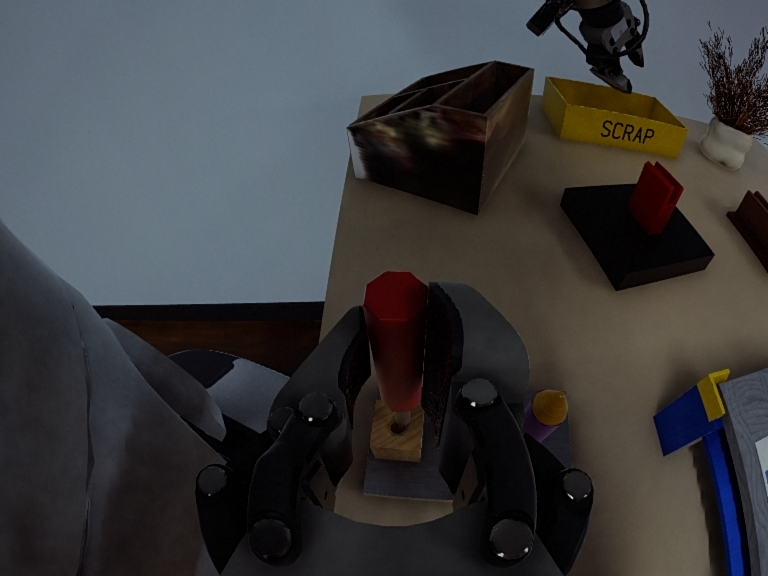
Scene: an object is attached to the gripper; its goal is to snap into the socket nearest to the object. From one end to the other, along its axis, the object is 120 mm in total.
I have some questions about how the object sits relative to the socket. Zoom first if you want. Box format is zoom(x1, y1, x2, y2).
zoom(370, 370, 470, 470)
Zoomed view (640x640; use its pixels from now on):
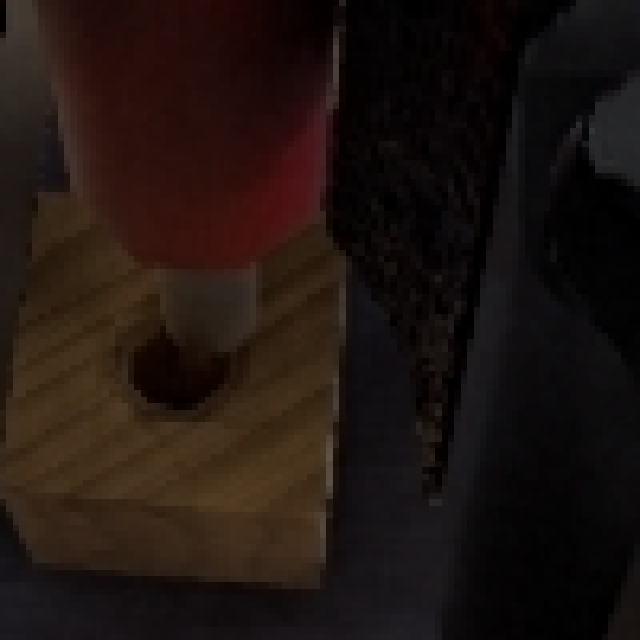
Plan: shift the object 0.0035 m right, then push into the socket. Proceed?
Not yet. That move goes the wrong way. Move the object 0.0035 m left. Then push it straight in.
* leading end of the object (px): (209, 311)
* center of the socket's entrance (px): (176, 350)
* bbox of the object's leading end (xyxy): [162, 267, 257, 356]
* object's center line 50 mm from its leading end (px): (198, 107)
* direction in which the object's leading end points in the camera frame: [0.06, 0.60, 0.80]
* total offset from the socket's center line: 0.0035 m
